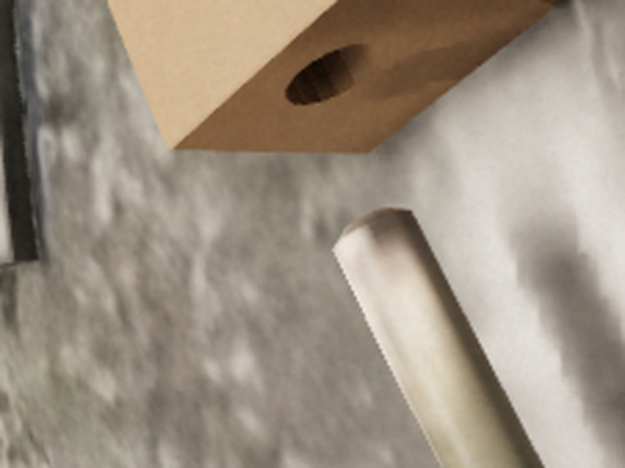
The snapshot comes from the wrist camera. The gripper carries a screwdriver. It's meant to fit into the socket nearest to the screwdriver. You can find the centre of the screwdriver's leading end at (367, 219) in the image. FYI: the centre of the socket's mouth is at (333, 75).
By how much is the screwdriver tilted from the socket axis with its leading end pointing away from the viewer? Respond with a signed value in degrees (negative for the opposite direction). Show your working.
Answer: If it were straight, the screwdriver would be seen about 75° from end-on
It's seen about 79° from end-on
Its tail end leans 79 - 75 = 4° away from the viewer, so its leading end points toward the viewer
=> -4
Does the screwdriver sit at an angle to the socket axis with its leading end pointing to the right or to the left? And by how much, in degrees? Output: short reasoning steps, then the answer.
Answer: Leading end at (367, 219)
30 mm back along its center line: (453, 389)
If it were straight, that would be at (455, 387)
The difference has a component of 3.2 px to the left
At about 6.56 px/mm, that's 3.2 / 6.56 = 0.5 mm
Its tail end leans asin(0.5 / 30) = 1° that way, so its leading end points to the right
=> right, 1°
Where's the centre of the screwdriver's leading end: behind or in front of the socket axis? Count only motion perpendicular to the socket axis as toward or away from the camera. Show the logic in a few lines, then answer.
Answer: Leading end at (367, 219), socket at (333, 75)
Gap along the axis ≈ 21.3 mm
Pushed straight in, it lands at (311, 108)
Its miss has a component of 19.4 px away from the viewer
Scale that way ≈ 2.39 px/mm
Offset = 19.4 / 2.39 = 8.1 mm
=> behind
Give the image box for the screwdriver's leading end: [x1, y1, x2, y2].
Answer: [332, 200, 402, 237]
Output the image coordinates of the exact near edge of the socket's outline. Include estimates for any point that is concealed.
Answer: (324, 54)
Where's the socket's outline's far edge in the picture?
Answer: (341, 93)
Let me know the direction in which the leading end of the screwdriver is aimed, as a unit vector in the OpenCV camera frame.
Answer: [-0.44, -0.84, 0.32]
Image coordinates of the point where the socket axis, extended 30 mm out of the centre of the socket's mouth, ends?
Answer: (420, 240)
